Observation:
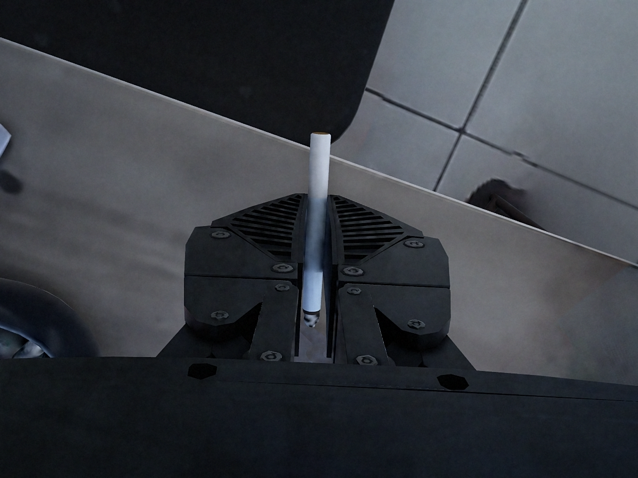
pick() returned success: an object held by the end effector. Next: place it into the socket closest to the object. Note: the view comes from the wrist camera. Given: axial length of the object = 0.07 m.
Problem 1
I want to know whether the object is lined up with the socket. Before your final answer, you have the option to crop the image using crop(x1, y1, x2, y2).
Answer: crop(240, 240, 390, 390)
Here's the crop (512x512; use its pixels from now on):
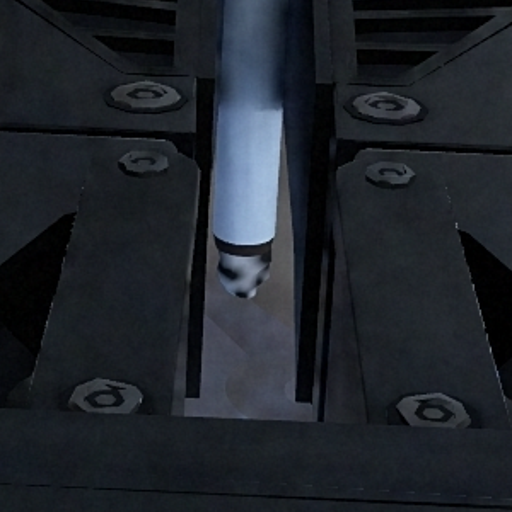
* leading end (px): (240,294)
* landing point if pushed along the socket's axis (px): (236,373)
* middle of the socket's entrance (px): (333,391)
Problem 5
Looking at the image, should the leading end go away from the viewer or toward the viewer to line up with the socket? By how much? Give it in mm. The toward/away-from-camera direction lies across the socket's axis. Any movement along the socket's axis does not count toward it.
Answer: toward, 3 mm
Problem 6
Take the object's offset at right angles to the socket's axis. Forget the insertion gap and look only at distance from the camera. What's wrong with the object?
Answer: Too far from the camera.
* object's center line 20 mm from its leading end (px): (249,120)
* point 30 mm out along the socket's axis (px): (350,123)
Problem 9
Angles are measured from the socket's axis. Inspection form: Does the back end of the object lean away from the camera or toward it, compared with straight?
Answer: The back end leans 4.2° toward the camera.
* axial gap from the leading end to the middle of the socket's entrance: 9 mm
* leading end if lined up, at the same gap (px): (338,310)
